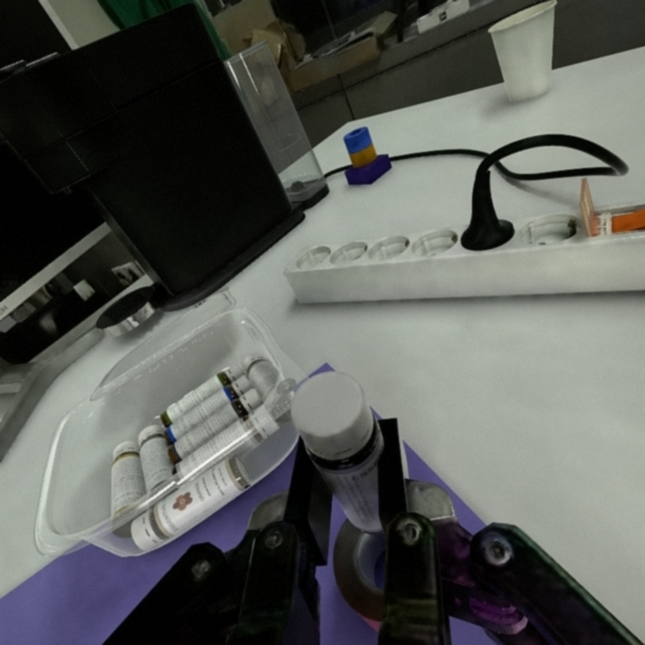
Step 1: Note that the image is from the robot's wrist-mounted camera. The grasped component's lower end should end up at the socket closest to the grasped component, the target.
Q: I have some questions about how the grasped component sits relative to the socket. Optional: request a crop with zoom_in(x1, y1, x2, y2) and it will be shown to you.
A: zoom_in(200, 315, 530, 645)
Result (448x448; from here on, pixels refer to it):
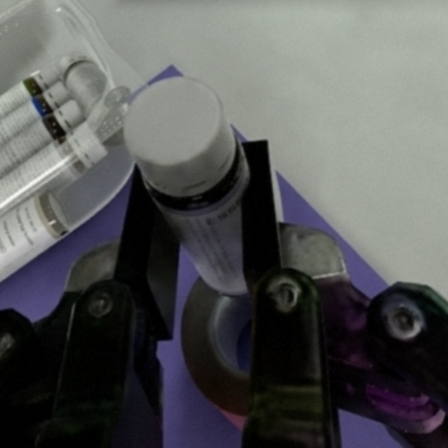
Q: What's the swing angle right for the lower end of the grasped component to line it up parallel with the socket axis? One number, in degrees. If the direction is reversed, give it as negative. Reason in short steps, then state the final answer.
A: Lower end at (236, 257)
50 mm back along its center line: (200, 178)
If it were straight, that would be at (172, 161)
The difference has a component of 26.5 px right
At about 3.96 px/mm, that's 26.5 / 3.96 = 6.7 mm
Its rear end leans asin(6.7 / 50) = 8° that way, so its lower end points left
So: 8
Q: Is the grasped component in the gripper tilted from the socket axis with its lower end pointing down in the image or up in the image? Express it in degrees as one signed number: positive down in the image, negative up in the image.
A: -7
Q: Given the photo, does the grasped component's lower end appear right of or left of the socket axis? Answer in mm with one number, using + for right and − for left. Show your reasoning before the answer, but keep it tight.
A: Lower end at (236, 257), socket at (251, 324)
Gap along the axis ≈ 35.0 mm
Pushed straight in, it lands at (269, 306)
Its miss has a component of 19.4 px right
Scale that way ≈ 2.92 px/mm
Offset = 19.4 / 2.92 = 6.6 mm
So: 6.6
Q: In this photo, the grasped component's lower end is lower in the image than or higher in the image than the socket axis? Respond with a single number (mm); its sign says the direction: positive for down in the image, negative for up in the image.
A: -4.6
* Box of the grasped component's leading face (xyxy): [198, 219, 274, 299]
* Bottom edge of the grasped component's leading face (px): (241, 298)
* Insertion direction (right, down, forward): [0.39, 0.73, 0.56]
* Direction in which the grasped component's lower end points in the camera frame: [0.26, 0.68, 0.68]
